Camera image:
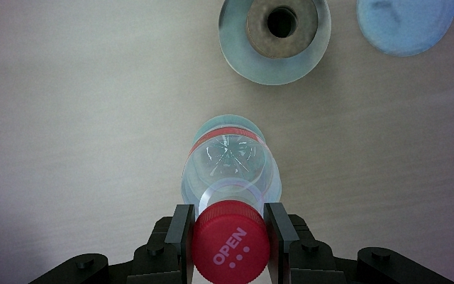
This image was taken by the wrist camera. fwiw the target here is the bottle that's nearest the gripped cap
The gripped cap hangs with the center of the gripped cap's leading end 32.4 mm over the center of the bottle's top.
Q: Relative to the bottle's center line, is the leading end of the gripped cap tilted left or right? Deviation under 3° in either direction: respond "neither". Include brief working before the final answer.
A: Leading end at (229, 235)
10 mm back along its center line: (230, 246)
If it were straight, that would be at (230, 246)
The difference has a component of 0.3 px right
At about 2.73 px/mm, that's 0.3 / 2.73 = 0.1 mm
Its tail end leans asin(0.1 / 10) = 1° that way, so its leading end points left
Final answer: neither

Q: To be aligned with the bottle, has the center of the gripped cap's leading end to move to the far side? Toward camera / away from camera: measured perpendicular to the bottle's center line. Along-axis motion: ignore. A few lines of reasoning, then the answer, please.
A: Leading end at (229, 235), bottle at (232, 210)
Gap along the axis ≈ 32.4 mm
Pushed straight on, it lands at (228, 206)
Its miss has a component of 4.8 px to the near side
Scale that way ≈ 2.01 px/mm
Offset = 4.8 / 2.01 = 2.4 mm
Final answer: yes
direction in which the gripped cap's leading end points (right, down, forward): [-0.02, -0.18, 0.98]
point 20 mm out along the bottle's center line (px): (233, 227)
